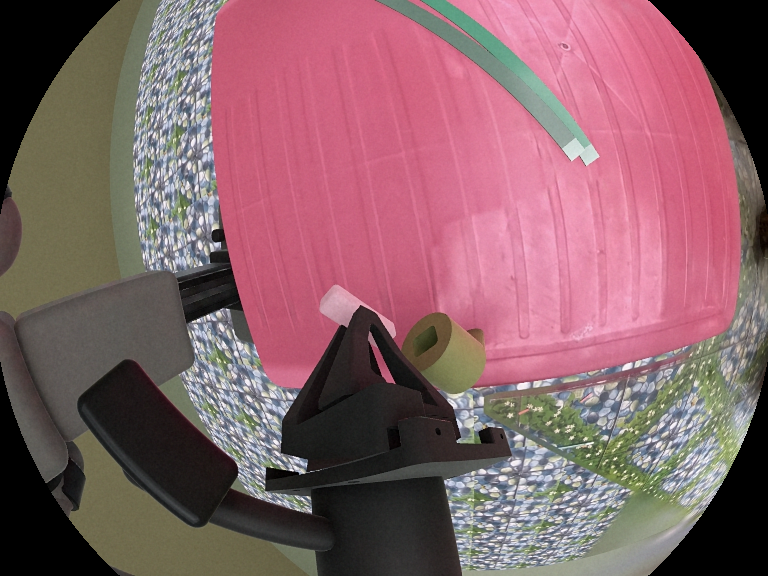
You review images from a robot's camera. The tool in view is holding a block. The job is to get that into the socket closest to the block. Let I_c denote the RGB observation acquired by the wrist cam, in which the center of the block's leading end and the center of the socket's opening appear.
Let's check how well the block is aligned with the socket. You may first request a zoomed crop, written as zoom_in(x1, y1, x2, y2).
zoom_in(280, 250, 450, 420)
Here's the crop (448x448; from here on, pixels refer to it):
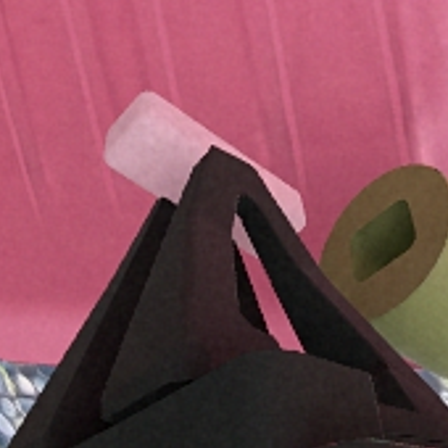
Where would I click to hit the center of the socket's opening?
[381, 240]
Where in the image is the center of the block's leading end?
[285, 229]
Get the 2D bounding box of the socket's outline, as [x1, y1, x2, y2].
[349, 200, 415, 281]
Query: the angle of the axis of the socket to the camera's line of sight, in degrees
53
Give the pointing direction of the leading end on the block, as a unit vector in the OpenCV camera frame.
[0.73, 0.55, 0.41]
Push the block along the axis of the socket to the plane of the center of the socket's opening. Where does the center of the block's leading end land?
[357, 276]
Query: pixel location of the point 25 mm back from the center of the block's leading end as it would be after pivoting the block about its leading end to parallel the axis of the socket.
[208, 178]
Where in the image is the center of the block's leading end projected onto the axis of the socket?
[311, 191]
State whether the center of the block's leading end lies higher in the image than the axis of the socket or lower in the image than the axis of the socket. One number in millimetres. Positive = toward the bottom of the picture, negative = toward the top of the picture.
11.7
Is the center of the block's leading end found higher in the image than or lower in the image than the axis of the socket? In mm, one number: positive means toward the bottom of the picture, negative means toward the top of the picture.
11.7
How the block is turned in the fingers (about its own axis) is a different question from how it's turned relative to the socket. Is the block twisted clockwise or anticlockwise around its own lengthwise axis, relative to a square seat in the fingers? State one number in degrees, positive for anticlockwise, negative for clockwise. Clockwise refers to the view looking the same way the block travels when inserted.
9
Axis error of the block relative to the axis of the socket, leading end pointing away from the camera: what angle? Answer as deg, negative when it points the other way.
1
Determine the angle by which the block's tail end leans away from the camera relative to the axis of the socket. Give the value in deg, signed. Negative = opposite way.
-1
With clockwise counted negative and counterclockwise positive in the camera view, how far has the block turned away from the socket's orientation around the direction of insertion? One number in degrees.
+6°
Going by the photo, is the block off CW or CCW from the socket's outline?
It's off 6° CCW.
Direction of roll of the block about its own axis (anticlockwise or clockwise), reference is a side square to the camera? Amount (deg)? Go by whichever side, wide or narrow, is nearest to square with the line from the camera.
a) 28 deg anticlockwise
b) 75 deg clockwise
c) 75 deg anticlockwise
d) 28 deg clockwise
d
